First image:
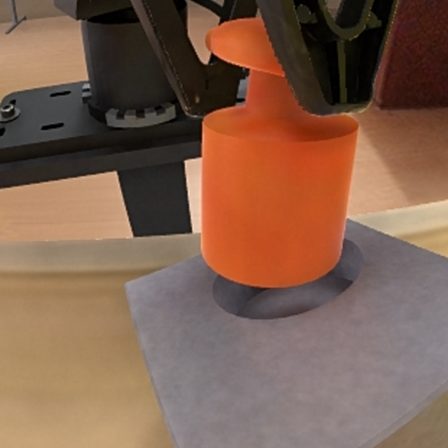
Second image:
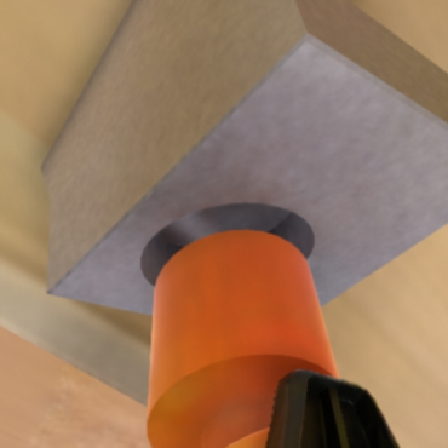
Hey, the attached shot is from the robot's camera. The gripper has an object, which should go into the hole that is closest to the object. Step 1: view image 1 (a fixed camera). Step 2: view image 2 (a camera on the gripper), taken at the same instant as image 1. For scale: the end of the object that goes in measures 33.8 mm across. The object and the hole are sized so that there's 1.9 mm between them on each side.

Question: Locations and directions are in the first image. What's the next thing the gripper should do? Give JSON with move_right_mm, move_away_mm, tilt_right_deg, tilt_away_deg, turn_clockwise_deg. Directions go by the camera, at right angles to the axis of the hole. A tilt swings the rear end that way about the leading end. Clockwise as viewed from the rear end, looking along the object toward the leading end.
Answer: {"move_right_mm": 1.8, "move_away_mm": -1.2, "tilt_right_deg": -14, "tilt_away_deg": 7, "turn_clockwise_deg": 0}
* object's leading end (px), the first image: x=271, y=245
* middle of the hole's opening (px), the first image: x=286, y=270
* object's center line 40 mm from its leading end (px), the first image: x=275, y=75
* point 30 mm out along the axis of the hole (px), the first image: x=254, y=153
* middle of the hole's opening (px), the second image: x=229, y=256
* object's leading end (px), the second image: x=233, y=290
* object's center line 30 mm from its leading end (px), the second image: x=256, y=420
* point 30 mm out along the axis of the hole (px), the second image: x=255, y=396
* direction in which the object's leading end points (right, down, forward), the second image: [-0.15, -0.54, 0.83]
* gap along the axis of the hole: 7 mm
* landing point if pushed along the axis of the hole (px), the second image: x=228, y=261
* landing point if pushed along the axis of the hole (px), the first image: x=278, y=270
